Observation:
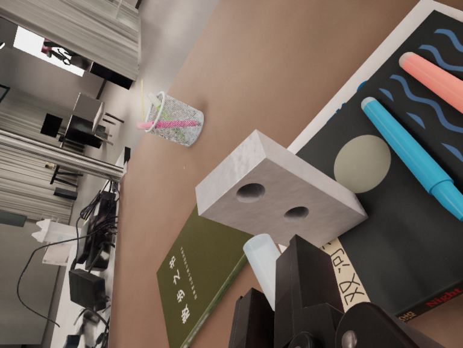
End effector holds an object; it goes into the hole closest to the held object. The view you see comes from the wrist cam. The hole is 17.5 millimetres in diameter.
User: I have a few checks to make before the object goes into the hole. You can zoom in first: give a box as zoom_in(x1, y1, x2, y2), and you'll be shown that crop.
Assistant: zoom_in(180, 140, 330, 290)
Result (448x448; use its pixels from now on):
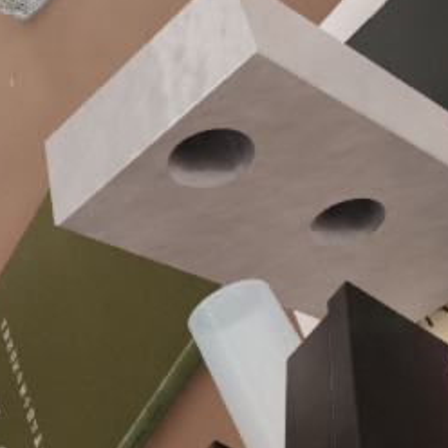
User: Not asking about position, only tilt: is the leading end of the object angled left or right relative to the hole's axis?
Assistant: left
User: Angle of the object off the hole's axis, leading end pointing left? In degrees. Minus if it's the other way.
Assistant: +12
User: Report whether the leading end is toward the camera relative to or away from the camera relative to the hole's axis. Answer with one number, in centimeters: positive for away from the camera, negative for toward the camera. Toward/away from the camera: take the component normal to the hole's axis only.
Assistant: +0.04
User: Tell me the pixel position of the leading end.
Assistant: [229, 307]
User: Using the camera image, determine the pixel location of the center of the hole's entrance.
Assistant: [211, 159]
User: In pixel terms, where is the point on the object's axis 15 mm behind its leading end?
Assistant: [270, 384]
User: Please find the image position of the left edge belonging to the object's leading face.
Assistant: [188, 327]
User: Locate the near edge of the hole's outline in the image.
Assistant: [203, 130]
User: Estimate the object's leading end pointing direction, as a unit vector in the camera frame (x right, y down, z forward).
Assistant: [-0.39, -0.68, 0.63]
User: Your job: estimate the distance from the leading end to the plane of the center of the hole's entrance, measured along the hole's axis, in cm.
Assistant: 3.17 cm
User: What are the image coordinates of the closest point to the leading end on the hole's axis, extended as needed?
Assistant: [251, 300]
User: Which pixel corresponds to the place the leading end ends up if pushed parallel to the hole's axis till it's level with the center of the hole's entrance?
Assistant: [191, 165]
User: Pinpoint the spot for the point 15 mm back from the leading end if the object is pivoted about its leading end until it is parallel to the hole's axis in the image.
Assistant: [250, 389]
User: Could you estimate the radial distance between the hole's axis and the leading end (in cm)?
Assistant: 0.40 cm
